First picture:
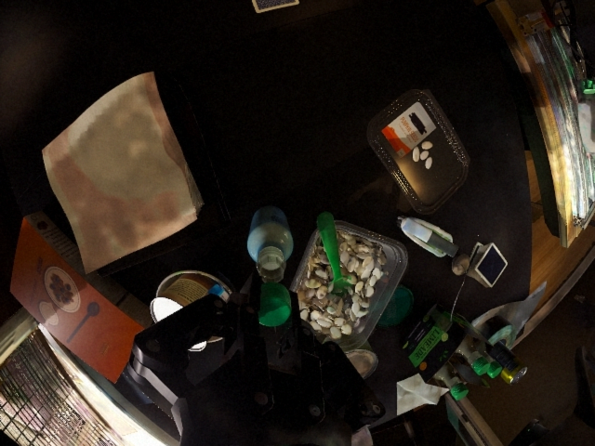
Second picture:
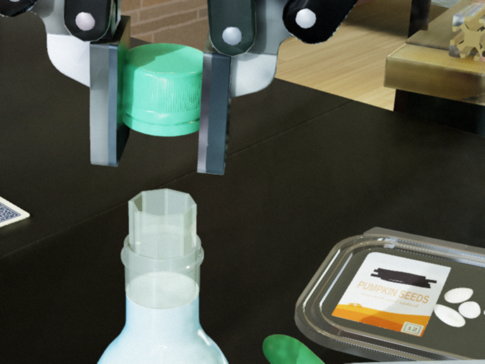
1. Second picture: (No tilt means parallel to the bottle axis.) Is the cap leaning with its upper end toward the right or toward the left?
Its upper end is leaning toward the right.
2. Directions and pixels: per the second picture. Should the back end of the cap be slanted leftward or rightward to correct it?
It should be slanted leftward.
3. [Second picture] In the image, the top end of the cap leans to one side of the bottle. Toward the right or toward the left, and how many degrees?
Toward the right, 2°
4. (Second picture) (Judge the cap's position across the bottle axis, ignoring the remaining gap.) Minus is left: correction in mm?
-0.8 mm
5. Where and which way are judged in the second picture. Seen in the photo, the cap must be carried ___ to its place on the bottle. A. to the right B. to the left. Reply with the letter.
B
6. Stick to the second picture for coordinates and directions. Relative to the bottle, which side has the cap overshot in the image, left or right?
Right
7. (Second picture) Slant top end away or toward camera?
away
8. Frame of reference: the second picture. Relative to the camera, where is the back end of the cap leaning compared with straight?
Toward the camera
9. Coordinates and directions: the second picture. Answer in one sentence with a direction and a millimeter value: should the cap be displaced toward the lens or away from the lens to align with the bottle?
It should be displaced 4.1 mm away from the lens.
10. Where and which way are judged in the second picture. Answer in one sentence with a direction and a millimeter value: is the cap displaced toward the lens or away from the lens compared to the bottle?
It is displaced 4.1 mm toward the lens.
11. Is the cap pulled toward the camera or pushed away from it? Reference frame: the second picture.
pulled
